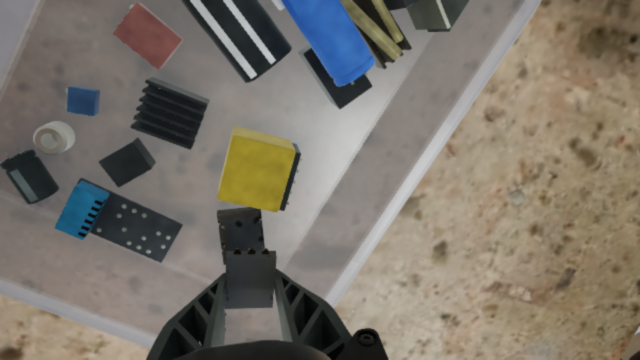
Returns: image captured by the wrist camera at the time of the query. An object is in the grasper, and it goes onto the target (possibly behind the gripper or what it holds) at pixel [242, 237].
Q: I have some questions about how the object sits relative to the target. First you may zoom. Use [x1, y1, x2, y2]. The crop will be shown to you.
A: [170, 190, 320, 340]
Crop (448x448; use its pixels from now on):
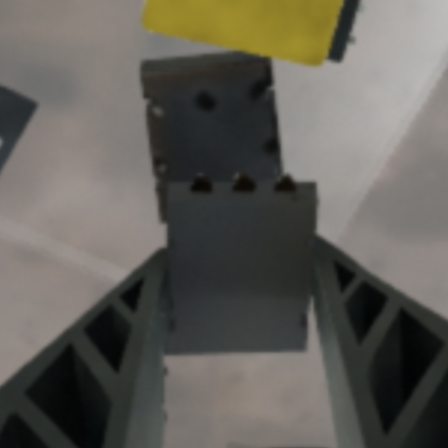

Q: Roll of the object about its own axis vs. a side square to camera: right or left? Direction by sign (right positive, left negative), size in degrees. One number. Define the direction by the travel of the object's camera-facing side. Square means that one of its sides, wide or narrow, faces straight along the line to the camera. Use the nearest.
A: 4

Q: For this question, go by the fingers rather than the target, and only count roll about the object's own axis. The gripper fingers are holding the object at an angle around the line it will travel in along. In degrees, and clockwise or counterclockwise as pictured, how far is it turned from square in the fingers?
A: 6 degrees, clockwise

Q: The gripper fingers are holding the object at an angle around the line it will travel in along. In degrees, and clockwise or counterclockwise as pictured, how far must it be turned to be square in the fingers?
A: 6 degrees, counterclockwise

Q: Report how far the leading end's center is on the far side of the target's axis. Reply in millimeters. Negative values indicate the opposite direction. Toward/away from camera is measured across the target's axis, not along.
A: 6.7

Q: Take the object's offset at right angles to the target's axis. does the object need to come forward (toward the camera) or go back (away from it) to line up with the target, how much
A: forward, 6.7 mm

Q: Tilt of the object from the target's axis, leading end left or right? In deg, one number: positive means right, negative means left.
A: -1

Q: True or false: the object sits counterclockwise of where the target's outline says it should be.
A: False.
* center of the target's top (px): (215, 142)
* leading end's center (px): (239, 258)
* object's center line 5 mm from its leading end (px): (239, 281)
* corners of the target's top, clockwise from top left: (138, 71), (272, 57), (287, 210), (159, 225)
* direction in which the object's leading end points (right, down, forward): [-0.16, -0.43, 0.89]
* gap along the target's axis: 22.6 mm
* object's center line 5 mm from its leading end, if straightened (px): (239, 277)
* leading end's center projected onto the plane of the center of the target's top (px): (238, 182)
